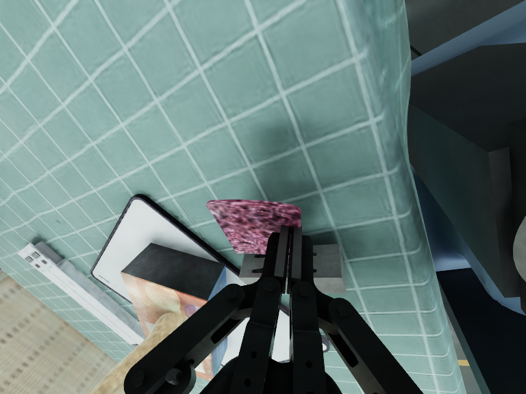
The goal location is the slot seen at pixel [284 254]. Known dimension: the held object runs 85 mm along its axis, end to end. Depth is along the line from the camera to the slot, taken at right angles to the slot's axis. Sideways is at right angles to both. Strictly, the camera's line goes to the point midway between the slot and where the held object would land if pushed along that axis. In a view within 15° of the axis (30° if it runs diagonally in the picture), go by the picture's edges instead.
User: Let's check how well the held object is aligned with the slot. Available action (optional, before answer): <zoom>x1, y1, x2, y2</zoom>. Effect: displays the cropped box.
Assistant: <zoom>150, 120, 350, 320</zoom>
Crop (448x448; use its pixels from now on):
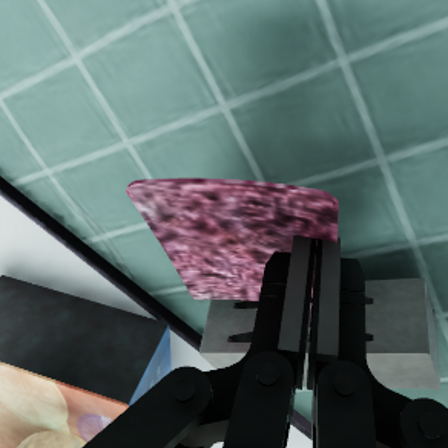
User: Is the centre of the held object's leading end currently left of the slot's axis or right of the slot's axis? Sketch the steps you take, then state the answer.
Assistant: Leading end at (263, 302), slot at (300, 300)
Gap along the axis ≈ 6.6 mm
Pushed straight in, it lands at (269, 310)
Its miss has a component of 31.7 px left
Scale that way ≈ 2.55 px/mm
Offset = 31.7 / 2.55 = 12.4 mm
Final answer: left
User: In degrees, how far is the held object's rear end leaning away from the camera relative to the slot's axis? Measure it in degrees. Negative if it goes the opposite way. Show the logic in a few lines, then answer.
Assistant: If it were straight, the held object would be seen about 35° from end-on
It's seen about 21° from end-on
Its rear end leans 35 - 21 = 14° toward the camera, so its leading end points away from the camera
Final answer: -14
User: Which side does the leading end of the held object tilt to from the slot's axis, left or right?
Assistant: left
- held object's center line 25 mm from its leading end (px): (255, 278)
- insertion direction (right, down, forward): [0.36, 0.64, 0.68]
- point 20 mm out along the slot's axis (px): (284, 274)
